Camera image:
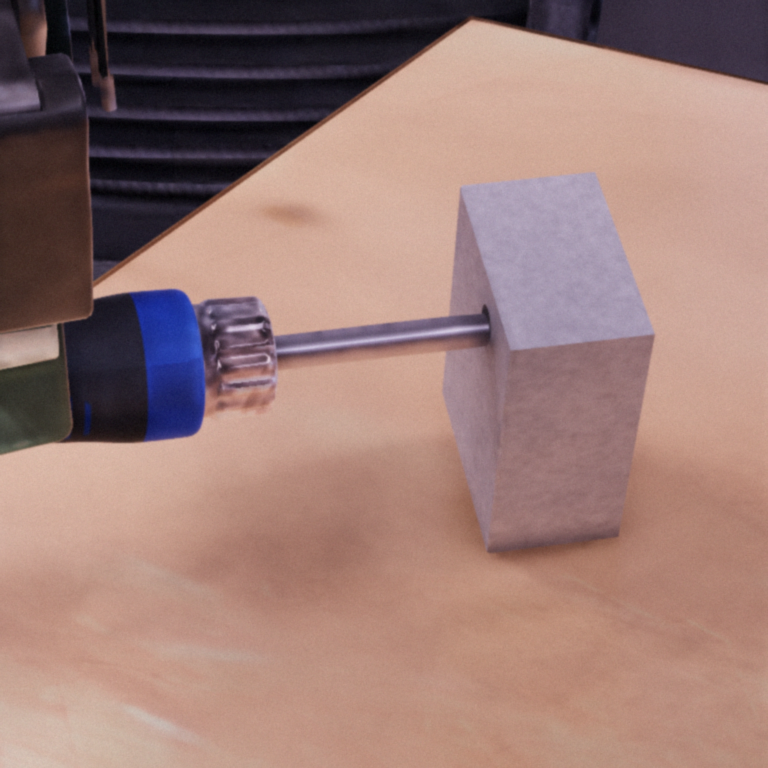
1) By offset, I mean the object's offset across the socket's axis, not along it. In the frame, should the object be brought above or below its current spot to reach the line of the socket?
Above

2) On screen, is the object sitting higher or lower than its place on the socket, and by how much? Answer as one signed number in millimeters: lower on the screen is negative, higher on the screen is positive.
-1.6 mm

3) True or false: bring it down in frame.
False

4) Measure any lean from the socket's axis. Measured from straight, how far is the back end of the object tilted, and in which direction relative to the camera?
5.8°, toward the camera
